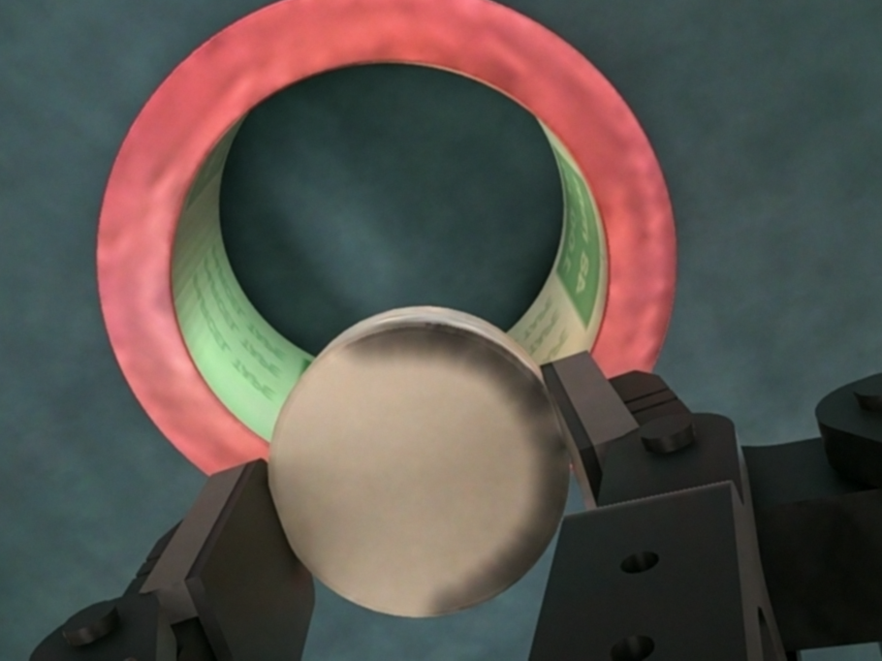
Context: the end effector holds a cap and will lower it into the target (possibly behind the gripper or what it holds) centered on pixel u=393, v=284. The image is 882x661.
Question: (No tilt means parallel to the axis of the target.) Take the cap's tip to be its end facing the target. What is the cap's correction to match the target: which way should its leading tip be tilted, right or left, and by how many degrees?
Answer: Left, 3 degrees
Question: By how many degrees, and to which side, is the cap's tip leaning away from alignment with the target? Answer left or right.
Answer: 3 degrees, right
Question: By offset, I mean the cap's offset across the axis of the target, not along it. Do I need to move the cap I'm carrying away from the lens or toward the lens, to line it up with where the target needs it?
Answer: I need to move it toward the lens.
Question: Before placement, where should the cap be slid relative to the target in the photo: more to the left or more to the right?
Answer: It should be slid more to the left.
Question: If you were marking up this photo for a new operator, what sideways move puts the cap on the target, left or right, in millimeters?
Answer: Left, 4.2 mm
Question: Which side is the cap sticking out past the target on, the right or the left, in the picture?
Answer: right
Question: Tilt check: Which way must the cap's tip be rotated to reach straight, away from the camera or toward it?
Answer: The tip must be rotated 13° toward the camera.
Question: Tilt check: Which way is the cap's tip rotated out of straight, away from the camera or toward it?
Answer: The tip is rotated 13° away from the camera.
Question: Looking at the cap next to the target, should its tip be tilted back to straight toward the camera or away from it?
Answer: Its tip should be tilted back toward the camera.
